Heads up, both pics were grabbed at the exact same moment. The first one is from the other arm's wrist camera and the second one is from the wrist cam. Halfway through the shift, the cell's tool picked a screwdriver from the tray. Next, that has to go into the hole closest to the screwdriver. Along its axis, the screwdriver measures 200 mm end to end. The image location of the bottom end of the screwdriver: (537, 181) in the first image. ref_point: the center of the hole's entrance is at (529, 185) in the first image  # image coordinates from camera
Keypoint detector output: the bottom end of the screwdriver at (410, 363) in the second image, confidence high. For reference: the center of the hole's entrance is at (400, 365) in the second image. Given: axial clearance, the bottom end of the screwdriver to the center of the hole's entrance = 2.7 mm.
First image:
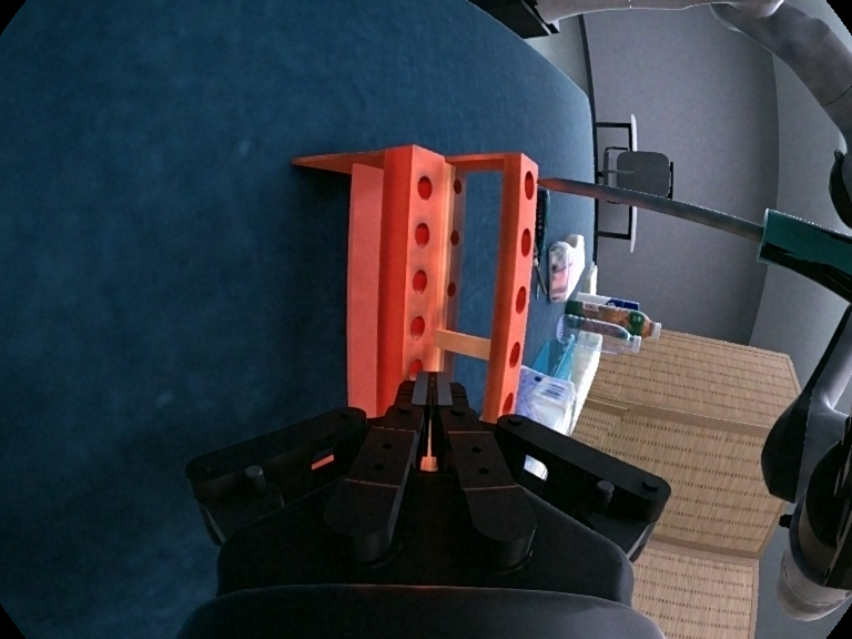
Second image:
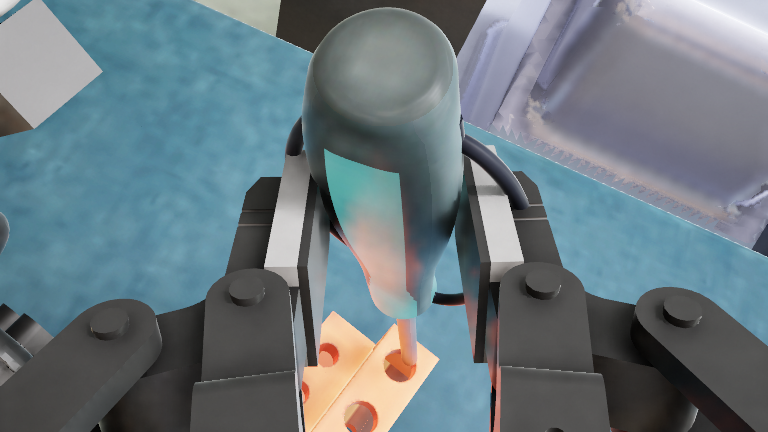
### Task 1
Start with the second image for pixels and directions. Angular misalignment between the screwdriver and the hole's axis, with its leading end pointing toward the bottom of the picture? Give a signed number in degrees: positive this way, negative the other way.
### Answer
1
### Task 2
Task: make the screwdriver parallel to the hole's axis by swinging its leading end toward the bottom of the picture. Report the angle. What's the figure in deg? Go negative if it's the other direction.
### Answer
-1
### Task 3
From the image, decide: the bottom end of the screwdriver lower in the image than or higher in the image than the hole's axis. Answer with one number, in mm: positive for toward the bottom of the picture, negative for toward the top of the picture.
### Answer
-0.3
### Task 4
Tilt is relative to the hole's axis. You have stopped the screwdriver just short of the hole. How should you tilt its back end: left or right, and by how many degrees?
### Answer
Right, 15°
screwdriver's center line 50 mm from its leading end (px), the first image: (649, 202)
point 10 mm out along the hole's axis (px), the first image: (551, 186)
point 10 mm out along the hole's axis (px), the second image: (406, 359)
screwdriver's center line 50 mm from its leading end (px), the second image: (407, 329)
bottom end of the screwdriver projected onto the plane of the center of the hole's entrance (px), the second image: (408, 364)
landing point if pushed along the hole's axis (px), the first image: (531, 181)
